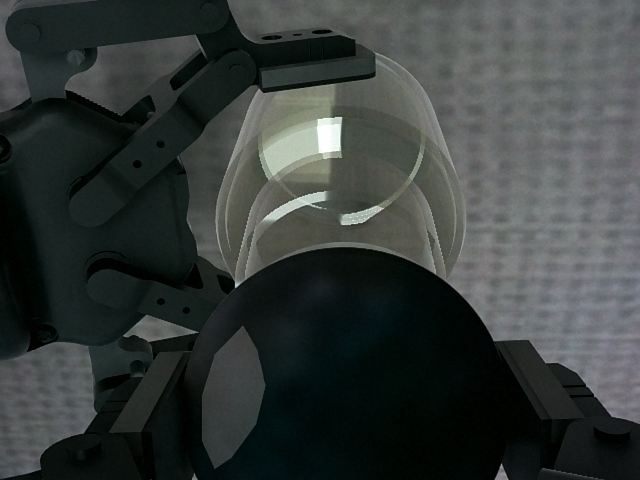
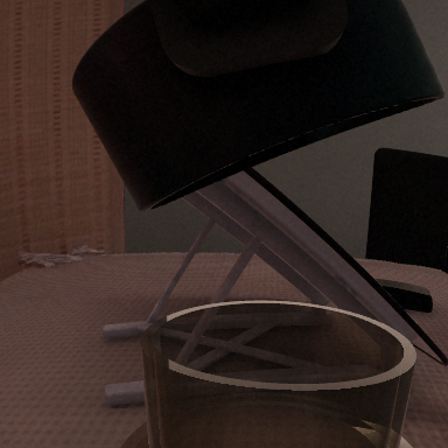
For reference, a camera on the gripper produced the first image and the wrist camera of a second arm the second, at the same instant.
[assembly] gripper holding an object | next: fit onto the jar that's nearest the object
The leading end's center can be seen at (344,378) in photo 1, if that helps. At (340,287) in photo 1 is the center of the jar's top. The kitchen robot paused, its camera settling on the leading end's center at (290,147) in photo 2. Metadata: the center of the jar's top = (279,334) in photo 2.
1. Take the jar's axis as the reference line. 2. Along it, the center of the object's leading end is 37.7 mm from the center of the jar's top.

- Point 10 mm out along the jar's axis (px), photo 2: (281,286)

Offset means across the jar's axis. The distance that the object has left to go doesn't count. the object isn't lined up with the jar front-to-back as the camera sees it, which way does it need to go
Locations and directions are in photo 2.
forward, toward the camera

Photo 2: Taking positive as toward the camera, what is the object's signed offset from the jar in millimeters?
-0.9 mm
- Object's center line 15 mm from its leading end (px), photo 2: (255,78)
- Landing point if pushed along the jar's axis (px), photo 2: (281,333)
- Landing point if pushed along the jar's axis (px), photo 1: (343,288)
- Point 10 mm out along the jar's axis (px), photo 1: (340,307)
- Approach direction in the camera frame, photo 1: [0.02, -0.47, 0.88]
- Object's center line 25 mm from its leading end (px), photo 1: (344,408)

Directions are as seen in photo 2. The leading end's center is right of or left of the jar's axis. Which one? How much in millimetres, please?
Right, 0.4 mm

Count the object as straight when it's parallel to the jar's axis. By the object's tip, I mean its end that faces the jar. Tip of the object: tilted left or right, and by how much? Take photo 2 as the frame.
Right by 26°

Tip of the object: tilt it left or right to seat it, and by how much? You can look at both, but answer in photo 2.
Left by 26°
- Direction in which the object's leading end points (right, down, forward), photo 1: [0.03, -0.03, 1.00]

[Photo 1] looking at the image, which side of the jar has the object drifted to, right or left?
right

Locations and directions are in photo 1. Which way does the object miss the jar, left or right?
right
